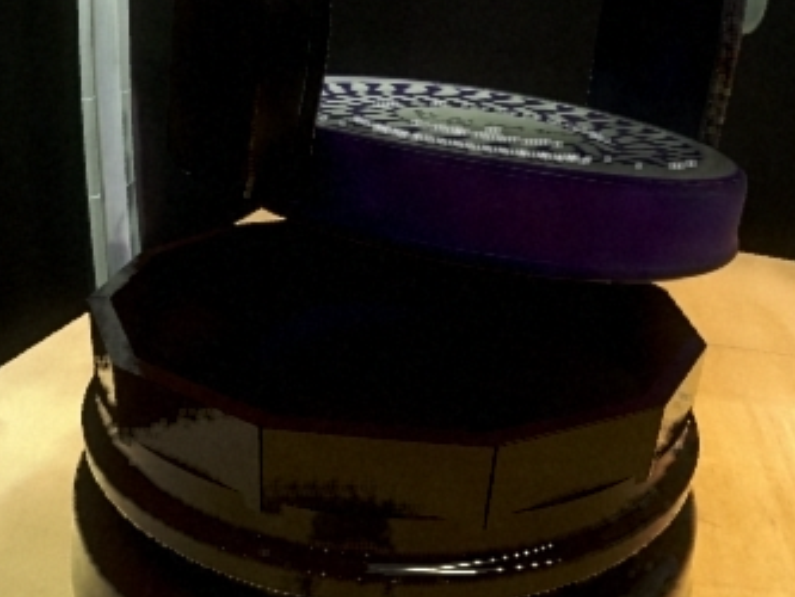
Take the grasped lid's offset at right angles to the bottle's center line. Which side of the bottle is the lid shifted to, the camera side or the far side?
The far side, 27.7 mm.

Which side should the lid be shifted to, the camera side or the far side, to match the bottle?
The camera side, 27.7 mm.

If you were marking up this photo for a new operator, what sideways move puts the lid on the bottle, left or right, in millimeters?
Left, 8.2 mm

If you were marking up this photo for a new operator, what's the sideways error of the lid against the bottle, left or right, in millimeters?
Right, 8.2 mm

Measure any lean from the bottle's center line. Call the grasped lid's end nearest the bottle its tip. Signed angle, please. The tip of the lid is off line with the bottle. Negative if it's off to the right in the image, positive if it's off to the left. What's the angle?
4°
